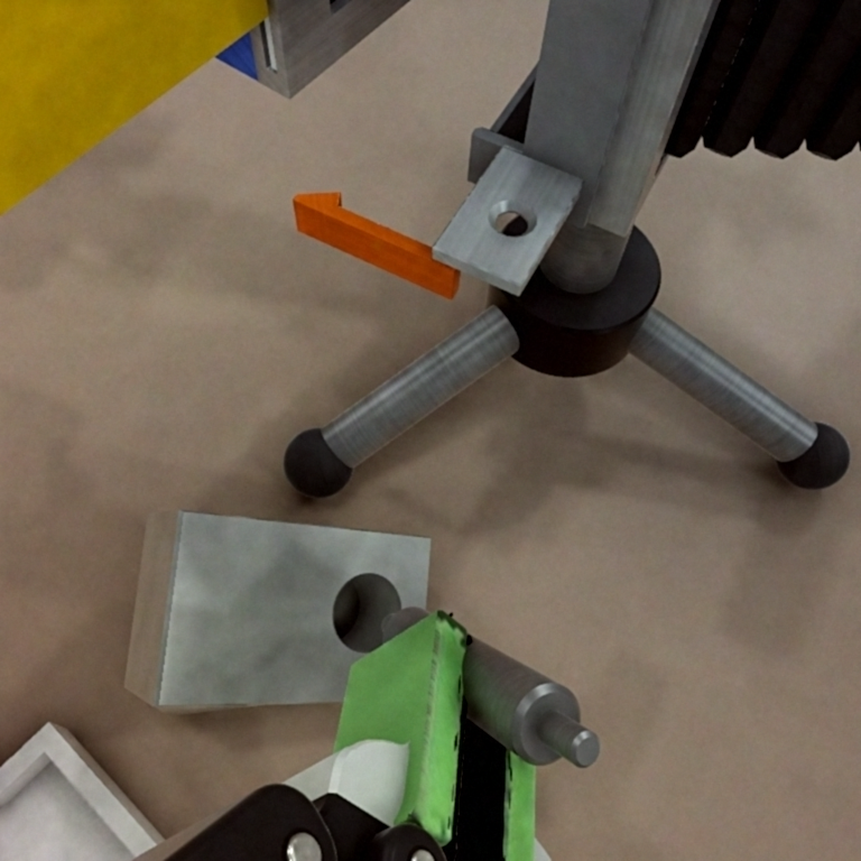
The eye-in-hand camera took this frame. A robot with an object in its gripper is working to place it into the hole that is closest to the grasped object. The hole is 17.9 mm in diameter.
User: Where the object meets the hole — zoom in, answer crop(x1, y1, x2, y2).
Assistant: crop(260, 420, 560, 720)
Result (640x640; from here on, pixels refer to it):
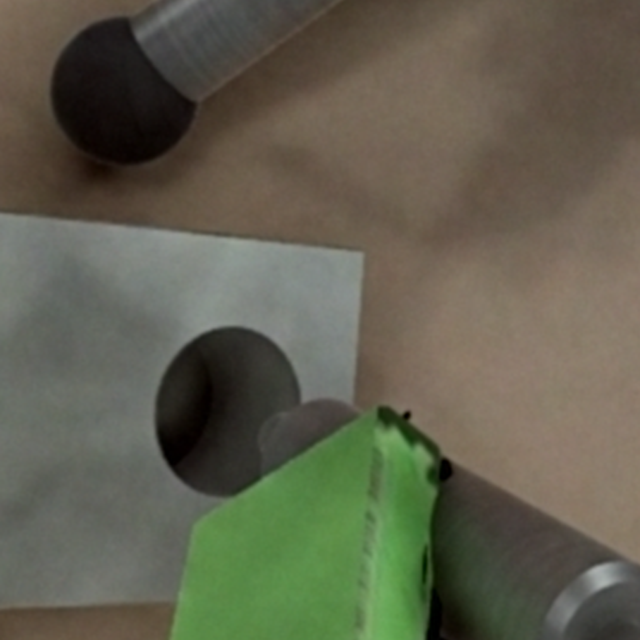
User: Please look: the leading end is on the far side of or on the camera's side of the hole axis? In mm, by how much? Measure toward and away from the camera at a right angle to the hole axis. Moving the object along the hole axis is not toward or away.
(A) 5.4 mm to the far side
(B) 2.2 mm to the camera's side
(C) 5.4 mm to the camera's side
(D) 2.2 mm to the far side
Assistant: B
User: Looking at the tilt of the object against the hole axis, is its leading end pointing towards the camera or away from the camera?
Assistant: away
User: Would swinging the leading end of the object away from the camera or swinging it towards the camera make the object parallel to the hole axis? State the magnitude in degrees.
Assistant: towards, 6°
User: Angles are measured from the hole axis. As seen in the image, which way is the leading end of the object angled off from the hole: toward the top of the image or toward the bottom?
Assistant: top
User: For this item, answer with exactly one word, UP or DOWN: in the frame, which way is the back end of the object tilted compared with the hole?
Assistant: DOWN
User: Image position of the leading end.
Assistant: [279, 436]
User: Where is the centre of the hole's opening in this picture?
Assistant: [229, 411]
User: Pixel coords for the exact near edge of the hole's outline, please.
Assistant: [155, 398]
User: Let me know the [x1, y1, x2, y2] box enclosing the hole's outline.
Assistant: [154, 326, 301, 497]
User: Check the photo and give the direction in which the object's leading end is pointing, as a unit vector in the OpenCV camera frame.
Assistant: [-0.42, -0.03, 0.90]
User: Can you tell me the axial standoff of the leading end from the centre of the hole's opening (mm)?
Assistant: 14.9 mm
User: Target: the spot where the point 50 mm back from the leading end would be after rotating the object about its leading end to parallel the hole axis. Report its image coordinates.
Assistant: [615, 493]
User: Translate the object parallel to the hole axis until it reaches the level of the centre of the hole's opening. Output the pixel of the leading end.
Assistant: [209, 423]
